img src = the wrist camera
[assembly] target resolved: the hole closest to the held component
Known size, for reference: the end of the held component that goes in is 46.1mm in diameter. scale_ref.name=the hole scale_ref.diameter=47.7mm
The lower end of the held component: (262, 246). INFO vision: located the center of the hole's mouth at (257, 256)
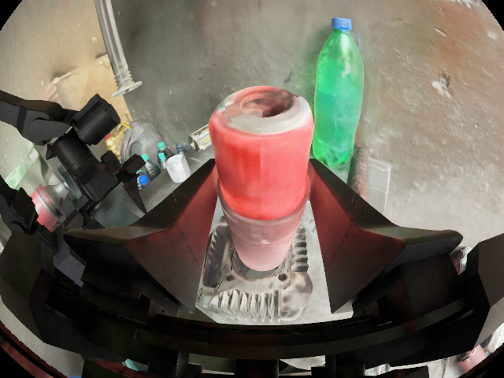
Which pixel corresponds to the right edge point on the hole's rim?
(280, 251)

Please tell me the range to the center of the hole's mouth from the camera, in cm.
20.8 cm

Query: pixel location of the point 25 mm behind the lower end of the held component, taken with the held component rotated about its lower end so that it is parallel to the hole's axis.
(260, 231)

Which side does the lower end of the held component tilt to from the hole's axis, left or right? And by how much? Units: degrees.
3 degrees left

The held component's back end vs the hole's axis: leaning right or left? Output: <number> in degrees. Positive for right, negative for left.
3

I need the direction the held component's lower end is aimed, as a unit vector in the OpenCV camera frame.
[0.04, 0.58, 0.82]

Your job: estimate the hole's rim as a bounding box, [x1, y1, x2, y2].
[233, 236, 280, 278]

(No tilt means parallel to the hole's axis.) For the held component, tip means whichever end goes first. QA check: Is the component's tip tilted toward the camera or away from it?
The tip is tilted 11° away from the camera.

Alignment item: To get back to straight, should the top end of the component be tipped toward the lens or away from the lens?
The top end should be tipped 11° away from the lens.

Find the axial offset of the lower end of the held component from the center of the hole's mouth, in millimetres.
22.1

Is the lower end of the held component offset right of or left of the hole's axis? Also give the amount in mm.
6.9 mm right

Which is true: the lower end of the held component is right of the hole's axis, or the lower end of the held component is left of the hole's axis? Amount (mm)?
6.9 mm right

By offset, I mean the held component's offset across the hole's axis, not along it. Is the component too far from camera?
No

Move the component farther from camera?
Yes

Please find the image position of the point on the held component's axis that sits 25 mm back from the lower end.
(262, 236)

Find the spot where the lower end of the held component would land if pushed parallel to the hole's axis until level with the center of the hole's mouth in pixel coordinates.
(264, 257)
